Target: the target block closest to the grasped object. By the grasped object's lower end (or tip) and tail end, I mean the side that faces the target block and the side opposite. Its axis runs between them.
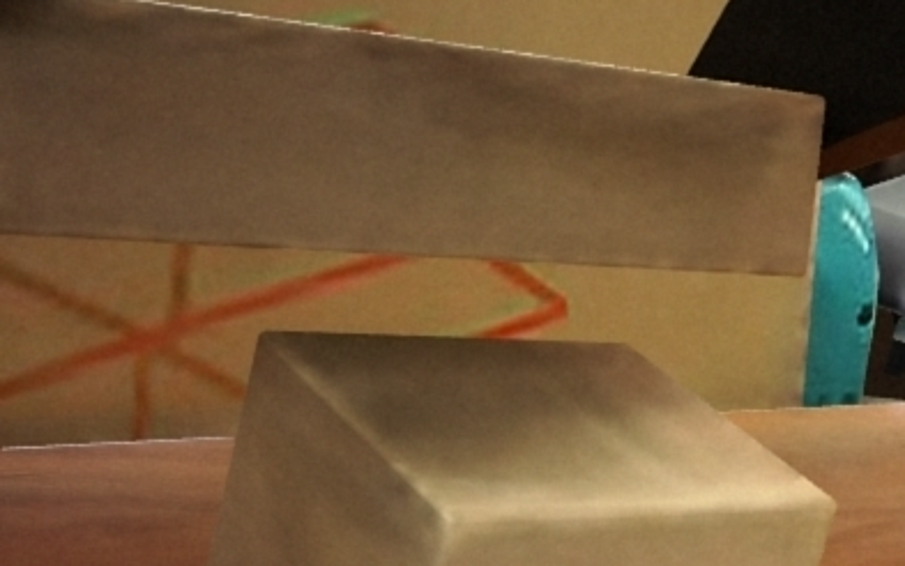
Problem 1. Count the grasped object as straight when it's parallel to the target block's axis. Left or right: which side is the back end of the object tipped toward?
Left

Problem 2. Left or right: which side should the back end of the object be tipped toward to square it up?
Right

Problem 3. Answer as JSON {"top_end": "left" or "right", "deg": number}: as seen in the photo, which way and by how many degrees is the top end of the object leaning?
{"top_end": "left", "deg": 7}

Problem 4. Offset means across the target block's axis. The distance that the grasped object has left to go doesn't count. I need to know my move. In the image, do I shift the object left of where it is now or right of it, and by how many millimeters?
Right of it, 16 mm

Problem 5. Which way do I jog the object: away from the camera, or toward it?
toward

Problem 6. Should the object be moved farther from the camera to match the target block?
No

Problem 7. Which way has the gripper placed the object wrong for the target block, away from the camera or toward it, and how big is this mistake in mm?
Away from the camera, 13 mm.

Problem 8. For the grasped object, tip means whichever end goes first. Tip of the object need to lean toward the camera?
No

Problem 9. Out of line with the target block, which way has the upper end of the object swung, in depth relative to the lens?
Away from the lens

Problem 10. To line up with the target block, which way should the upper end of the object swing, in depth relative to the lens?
Toward the lens
